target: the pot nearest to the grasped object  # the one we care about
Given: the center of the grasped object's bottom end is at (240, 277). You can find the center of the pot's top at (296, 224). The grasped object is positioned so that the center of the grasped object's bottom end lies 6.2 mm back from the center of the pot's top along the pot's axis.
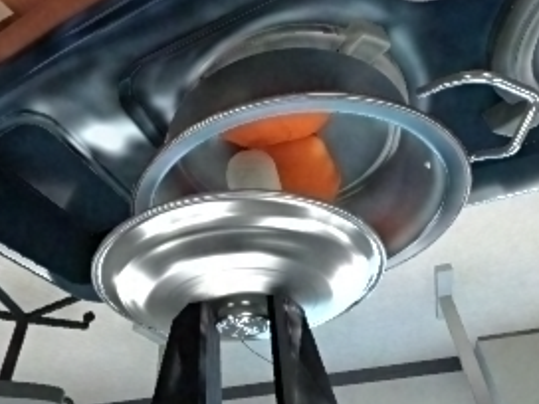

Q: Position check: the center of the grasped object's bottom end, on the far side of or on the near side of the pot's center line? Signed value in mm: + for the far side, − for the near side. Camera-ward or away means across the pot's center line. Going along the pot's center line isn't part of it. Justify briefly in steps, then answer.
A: Leading end at (240, 277), pot at (296, 224)
Gap along the axis ≈ 6.2 mm
Pushed straight on, it lands at (239, 261)
Its miss has a component of 32.1 px to the far side
Scale that way ≈ 1.58 px/mm
Offset = 32.1 / 1.58 = 20.3 mm
Answer: 20.3

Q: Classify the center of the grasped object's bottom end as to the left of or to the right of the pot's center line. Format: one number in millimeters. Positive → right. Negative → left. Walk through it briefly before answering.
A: Leading end at (240, 277), pot at (296, 224)
Gap along the axis ≈ 6.2 mm
Pushed straight on, it lands at (239, 261)
Its miss has a component of 59.3 px left
Scale that way ≈ 3.07 px/mm
Offset = 59.3 / 3.07 = 19.3 mm
Answer: -19.3

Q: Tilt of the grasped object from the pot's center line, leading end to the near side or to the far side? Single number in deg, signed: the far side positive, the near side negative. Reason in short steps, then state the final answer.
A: If it were straight, the grasped object would be seen about 64° from end-on
It's seen about 61° from end-on
Its tail end leans 64 - 61 = 3° to the near side, so its leading end points to the far side
Answer: 3

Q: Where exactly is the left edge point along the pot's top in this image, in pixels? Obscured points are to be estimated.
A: (135, 237)

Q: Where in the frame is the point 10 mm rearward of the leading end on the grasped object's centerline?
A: (241, 306)

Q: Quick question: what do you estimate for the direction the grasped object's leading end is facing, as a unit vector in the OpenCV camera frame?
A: [-0.05, -0.73, 0.68]

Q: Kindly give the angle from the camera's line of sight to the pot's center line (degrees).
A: 57

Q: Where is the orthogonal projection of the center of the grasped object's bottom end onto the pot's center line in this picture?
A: (299, 242)
